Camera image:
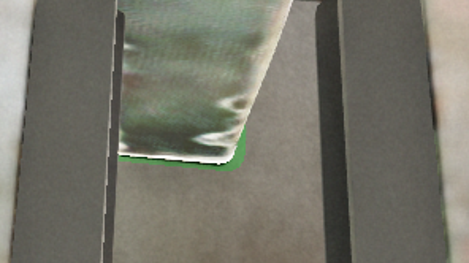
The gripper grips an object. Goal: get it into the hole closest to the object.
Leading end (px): (171, 139)
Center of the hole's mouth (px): (173, 136)
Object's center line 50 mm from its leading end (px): (183, 47)
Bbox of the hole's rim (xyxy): [111, 106, 235, 165]
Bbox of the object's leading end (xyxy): [107, 113, 233, 166]
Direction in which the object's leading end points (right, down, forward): [-0.02, 0.29, 0.96]
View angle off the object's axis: 14°
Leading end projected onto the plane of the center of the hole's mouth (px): (168, 171)

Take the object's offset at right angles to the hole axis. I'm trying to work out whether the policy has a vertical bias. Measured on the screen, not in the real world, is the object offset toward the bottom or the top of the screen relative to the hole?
Bottom

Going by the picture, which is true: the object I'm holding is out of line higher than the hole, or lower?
lower
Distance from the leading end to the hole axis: 0.0070 m
